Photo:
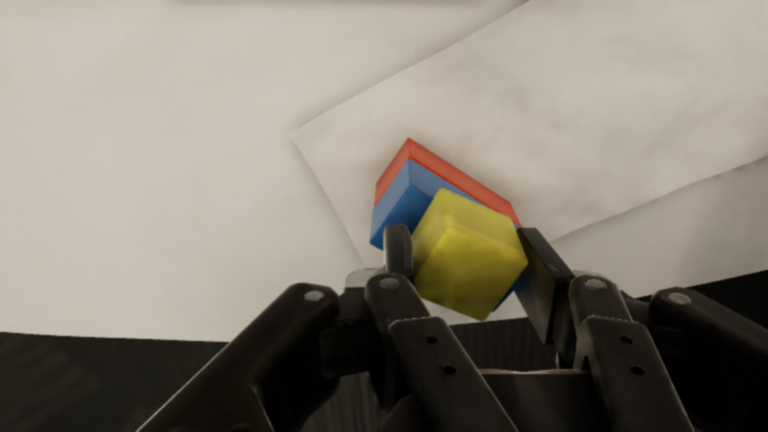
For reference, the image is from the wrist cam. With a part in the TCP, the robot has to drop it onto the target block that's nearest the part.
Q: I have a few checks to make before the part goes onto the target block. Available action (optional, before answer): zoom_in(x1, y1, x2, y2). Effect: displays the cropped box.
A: zoom_in(270, 90, 550, 370)
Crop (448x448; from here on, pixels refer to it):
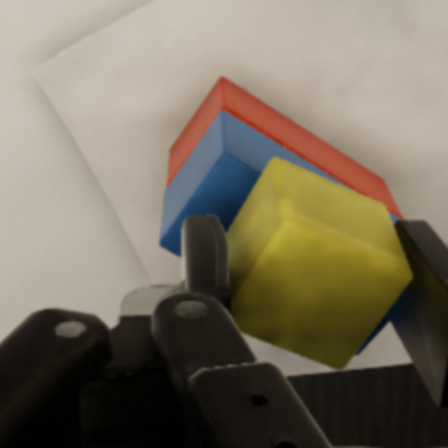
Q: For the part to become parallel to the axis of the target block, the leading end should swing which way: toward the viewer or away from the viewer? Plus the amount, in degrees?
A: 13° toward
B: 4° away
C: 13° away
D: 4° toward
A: B
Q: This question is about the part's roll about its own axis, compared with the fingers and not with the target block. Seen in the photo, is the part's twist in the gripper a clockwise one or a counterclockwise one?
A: It's a clockwise twist.
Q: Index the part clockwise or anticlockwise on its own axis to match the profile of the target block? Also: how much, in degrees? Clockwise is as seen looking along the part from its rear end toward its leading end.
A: 7° clockwise
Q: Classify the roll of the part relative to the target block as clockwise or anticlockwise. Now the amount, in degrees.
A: 7° anticlockwise
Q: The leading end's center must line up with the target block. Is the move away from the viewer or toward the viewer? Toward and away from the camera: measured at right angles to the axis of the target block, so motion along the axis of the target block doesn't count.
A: Away
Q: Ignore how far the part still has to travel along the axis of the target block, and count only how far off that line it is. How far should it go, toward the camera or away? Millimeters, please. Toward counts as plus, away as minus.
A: -10.3 mm
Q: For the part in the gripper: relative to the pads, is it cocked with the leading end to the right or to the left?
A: Right
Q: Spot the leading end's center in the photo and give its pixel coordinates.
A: (299, 226)
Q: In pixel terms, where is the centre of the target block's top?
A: (295, 262)
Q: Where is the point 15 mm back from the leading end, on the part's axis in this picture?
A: (307, 264)
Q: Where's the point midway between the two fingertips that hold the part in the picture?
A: (302, 254)
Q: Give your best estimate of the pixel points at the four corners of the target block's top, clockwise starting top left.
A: (224, 151), (433, 277), (358, 359), (156, 246)
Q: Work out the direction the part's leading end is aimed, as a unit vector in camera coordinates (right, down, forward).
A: [0.01, -0.50, 0.86]
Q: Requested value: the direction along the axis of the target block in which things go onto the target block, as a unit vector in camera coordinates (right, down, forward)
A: [0.02, -0.44, 0.90]
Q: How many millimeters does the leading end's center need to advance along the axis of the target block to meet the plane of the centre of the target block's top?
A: 2.4 mm
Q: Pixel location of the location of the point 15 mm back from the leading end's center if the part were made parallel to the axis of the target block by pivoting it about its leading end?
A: (307, 260)
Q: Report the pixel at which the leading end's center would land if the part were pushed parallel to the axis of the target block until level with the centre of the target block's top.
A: (298, 221)
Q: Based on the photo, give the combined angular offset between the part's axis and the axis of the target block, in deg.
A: 4
